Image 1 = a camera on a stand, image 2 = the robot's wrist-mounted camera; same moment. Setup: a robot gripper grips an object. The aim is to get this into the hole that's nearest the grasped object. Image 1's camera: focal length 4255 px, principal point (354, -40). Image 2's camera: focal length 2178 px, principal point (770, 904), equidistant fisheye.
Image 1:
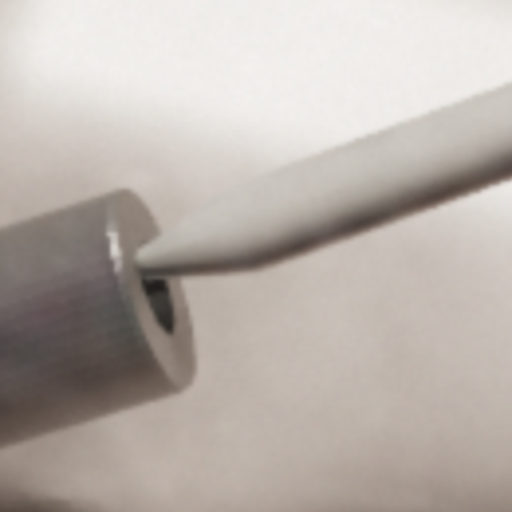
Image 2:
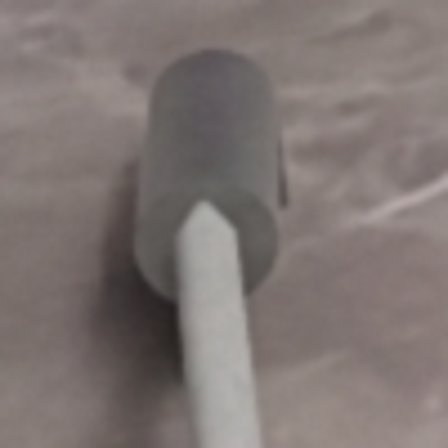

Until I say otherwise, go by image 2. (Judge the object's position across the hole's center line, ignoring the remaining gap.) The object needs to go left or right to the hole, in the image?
Right

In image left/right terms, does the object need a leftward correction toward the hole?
No

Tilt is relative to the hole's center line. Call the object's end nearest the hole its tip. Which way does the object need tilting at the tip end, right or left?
Right

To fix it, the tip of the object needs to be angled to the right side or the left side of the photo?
It needs to be angled to the right side.

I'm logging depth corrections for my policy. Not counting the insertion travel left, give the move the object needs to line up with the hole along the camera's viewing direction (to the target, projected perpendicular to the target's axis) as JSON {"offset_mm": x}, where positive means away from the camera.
{"offset_mm": 4}
